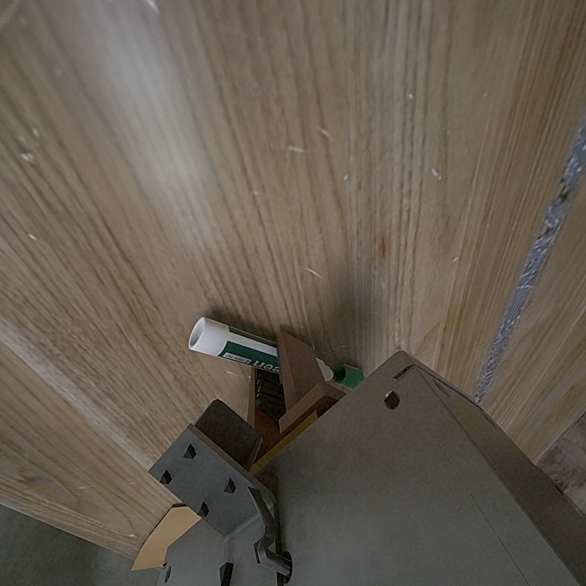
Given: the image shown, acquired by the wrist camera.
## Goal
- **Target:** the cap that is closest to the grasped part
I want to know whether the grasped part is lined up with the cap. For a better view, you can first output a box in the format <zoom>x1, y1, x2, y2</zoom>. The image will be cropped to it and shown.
<zoom>300, 330, 400, 430</zoom>
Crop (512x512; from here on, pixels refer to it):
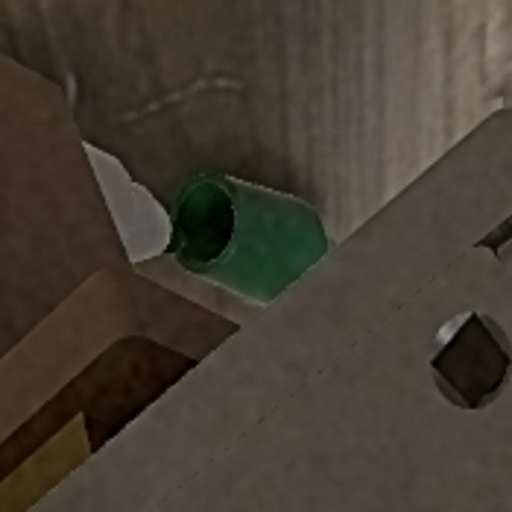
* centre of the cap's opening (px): (203, 222)
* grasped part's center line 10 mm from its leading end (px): (140, 227)
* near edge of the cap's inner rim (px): (231, 232)
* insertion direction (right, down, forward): [0.79, 0.41, 0.46]
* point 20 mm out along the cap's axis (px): (110, 188)
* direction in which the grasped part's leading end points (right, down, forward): [0.74, 0.40, 0.55]

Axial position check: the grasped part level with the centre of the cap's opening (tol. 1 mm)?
no
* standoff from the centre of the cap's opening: 4.5 mm
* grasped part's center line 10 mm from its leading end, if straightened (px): (136, 224)
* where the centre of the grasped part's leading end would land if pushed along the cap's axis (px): (203, 248)
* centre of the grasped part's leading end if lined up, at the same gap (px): (183, 215)

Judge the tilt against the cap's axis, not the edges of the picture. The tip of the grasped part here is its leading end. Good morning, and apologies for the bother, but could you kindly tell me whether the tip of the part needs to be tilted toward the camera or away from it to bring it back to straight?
Toward

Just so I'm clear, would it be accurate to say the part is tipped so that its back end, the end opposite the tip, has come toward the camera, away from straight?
Yes

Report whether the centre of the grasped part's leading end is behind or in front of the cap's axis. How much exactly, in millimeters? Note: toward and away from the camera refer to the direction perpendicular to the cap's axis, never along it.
in front, 1.5 mm

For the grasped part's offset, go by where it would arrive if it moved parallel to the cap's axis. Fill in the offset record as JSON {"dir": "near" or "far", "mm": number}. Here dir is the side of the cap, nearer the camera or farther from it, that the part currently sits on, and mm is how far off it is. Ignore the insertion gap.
{"dir": "near", "mm": 1.5}

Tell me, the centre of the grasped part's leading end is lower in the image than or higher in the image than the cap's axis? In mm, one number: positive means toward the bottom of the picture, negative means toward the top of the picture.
3.7

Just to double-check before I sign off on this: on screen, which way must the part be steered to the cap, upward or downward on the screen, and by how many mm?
Upward, 3.7 mm
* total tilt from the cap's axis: 6°
